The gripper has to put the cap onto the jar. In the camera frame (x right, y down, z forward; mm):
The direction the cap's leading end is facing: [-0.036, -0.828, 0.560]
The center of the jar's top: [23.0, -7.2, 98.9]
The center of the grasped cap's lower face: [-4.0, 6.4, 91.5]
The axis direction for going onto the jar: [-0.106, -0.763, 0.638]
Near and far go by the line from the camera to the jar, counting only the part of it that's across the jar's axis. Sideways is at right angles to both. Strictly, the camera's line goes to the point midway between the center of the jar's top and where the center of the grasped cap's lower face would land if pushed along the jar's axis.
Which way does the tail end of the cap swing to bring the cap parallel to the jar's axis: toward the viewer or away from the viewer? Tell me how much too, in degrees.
Toward, 5 degrees
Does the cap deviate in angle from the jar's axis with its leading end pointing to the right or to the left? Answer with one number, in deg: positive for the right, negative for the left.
5
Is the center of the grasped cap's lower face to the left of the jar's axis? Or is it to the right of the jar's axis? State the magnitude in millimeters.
Left, 28.5 mm
